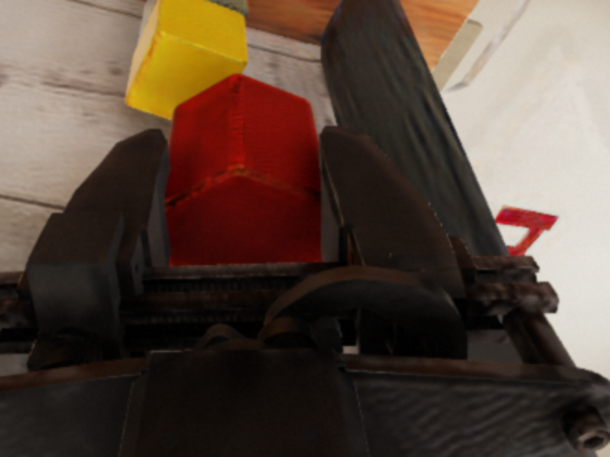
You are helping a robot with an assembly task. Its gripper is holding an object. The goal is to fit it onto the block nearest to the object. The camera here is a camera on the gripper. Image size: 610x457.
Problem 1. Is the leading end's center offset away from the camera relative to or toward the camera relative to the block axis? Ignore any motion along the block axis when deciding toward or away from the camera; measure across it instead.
Away
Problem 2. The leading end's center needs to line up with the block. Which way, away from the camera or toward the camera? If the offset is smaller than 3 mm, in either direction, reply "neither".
Toward
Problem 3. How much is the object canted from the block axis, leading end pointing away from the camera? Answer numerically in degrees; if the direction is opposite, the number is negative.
6
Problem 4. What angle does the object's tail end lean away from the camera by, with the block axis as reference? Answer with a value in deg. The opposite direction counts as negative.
-6
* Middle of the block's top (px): [184, 85]
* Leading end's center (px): [244, 136]
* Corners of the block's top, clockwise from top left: [156, 32], [247, 64], [209, 133], [124, 106]
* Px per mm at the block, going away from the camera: 2.7
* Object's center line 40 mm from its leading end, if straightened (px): [251, 254]
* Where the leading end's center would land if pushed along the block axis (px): [241, 98]
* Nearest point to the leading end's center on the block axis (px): [181, 123]
